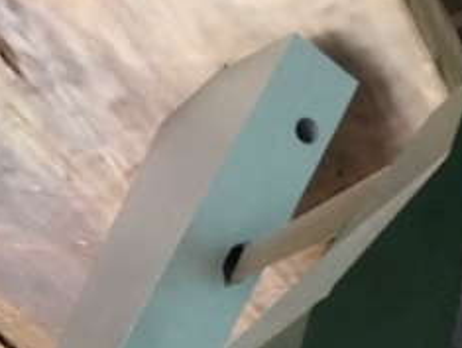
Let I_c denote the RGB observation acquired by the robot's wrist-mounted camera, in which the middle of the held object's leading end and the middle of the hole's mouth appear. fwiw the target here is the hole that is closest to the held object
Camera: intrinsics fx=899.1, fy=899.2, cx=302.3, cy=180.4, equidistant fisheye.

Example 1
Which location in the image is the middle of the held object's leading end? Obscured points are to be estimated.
(237, 266)
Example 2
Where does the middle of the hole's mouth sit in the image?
(237, 263)
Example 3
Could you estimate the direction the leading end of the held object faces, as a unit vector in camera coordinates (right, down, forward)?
[-0.50, 0.30, 0.81]
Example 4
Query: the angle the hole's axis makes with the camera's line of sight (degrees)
27 deg
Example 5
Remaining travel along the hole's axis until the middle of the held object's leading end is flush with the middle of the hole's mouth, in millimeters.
3.2 mm
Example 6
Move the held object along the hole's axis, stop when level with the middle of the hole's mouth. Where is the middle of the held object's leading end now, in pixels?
(232, 266)
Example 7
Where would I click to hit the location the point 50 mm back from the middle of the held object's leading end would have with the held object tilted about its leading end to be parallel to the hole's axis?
(334, 255)
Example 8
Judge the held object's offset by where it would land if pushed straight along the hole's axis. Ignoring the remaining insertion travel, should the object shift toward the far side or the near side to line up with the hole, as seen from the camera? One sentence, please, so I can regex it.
It should shift toward the far side.
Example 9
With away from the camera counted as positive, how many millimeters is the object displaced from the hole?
-1.8 mm
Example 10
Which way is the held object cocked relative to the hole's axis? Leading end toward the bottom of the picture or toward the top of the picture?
Down
